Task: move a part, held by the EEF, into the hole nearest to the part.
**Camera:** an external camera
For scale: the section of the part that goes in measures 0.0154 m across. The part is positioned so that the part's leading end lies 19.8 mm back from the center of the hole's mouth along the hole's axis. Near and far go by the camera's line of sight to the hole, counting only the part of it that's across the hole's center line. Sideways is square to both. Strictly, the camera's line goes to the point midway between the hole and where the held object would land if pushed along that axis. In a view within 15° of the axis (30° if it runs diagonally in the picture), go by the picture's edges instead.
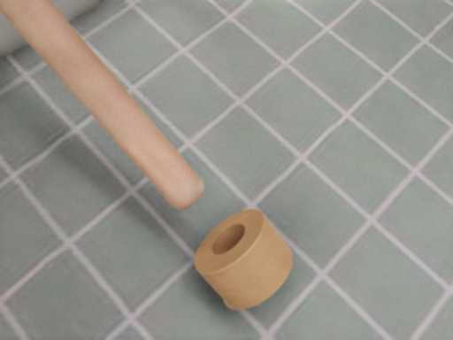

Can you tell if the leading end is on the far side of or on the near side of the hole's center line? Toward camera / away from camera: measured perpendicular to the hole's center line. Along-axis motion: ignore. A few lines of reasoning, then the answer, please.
Leading end at [193, 200], hole at [228, 238]
Gap along the axis ≈ 19.8 mm
Pushed straight in, it lands at [222, 235]
Its miss has a component of 6.4 px to the far side
Scale that way ≈ 1.11 px/mm
Offset = 6.4 / 1.11 = 5.8 mm
Answer: far side

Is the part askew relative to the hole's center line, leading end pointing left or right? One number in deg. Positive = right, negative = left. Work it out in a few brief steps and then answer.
Leading end at [193, 200]
50 mm back along its center line: [105, 99]
If it were straight, that would be at [106, 97]
The difference has a component of 1.8 px left
At about 2.82 px/mm, that's 1.8 / 2.82 = 0.6 mm
Its rear end leans asin(0.6 / 50) = 1° that way, so its leading end points right
Answer: +1

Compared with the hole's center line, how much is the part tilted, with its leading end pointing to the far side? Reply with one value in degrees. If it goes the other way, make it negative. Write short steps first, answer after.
If it were straight, the part would be seen about 71° from end-on
It's seen about 77° from end-on
Its rear end leans 77 - 71 = 6° to the far side, so its leading end points to the near side
Answer: -6

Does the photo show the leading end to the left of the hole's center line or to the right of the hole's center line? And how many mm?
0.7 mm left
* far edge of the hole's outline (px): [222, 232]
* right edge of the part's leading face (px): [206, 189]
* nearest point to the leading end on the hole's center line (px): [197, 202]
